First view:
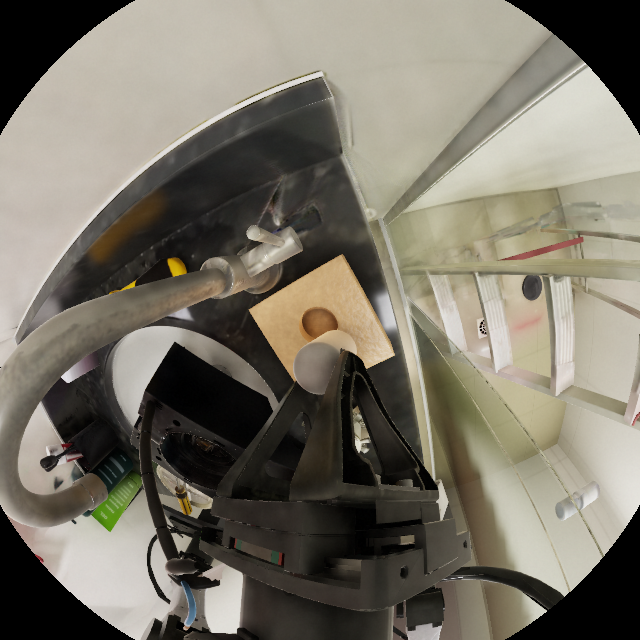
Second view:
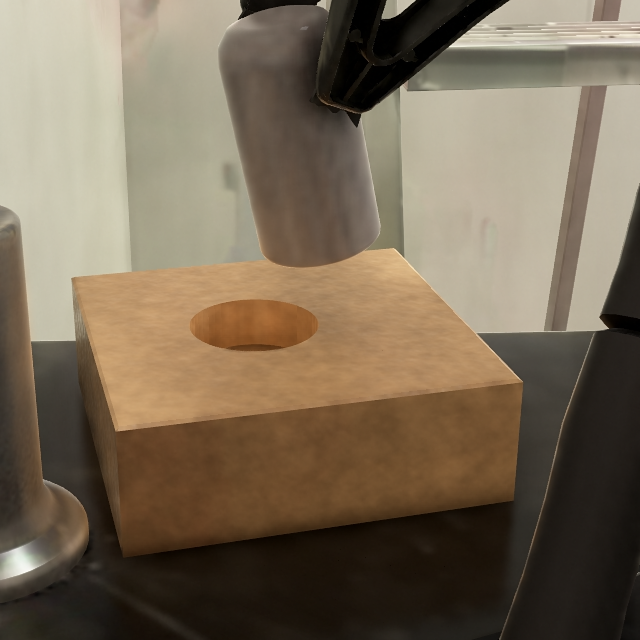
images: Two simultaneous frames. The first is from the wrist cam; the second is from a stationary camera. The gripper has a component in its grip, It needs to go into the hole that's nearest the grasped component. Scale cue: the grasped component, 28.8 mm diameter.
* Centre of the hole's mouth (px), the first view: [318, 326]
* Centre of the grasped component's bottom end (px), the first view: [336, 349]
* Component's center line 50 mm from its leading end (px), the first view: [318, 369]
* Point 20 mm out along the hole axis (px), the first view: [313, 334]
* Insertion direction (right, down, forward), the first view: [0.14, -0.27, 0.95]
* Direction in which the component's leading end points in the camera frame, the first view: [0.26, -0.09, 0.96]
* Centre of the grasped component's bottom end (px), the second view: [321, 242]
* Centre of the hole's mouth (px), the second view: [254, 324]
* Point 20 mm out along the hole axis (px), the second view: [253, 243]
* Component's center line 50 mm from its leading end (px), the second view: [279, 37]
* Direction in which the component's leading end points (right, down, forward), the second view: [0.18, 0.87, 0.46]
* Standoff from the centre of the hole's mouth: 16 mm
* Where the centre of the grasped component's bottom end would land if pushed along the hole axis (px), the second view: [320, 304]
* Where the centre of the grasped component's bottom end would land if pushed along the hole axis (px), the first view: [338, 342]

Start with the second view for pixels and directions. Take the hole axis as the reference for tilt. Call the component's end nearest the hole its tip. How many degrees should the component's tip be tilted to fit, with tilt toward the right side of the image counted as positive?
-11°

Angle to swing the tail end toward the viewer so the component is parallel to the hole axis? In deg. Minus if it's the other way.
-4

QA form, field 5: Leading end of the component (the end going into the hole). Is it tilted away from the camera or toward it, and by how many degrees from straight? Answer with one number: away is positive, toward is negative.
4°

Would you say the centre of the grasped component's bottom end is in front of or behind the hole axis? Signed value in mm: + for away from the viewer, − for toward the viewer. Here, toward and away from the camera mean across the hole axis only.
12

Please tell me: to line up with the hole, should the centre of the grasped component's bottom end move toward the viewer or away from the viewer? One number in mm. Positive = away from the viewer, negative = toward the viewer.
-12

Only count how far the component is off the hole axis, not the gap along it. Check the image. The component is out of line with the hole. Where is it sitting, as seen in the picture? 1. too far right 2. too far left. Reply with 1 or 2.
1

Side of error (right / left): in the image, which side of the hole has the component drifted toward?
Right
